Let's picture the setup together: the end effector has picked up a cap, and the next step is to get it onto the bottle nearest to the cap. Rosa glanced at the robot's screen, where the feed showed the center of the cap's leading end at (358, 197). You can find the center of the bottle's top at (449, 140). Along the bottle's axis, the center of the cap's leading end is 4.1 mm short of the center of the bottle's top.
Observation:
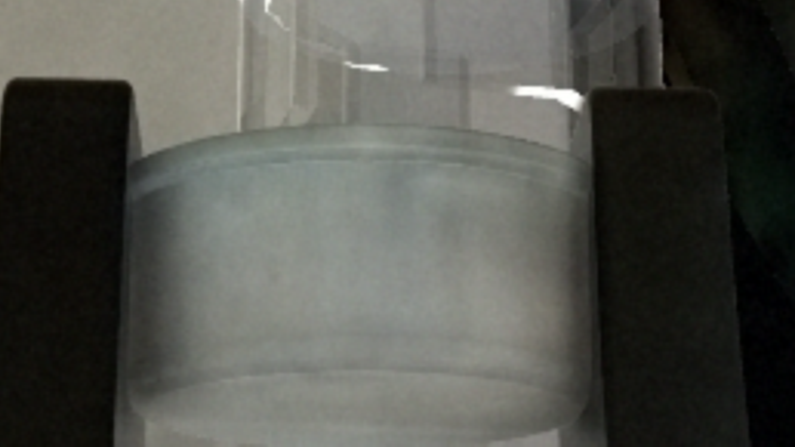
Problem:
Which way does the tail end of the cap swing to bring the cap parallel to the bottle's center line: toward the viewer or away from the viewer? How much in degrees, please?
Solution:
1° toward
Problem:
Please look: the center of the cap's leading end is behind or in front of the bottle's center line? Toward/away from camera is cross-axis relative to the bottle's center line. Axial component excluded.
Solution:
in front
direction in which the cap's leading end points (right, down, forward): [0.01, -0.92, 0.40]
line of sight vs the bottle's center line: 72°
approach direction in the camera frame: [0.02, -0.91, 0.41]
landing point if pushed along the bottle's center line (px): (359, 130)
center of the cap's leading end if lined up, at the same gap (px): (450, 207)
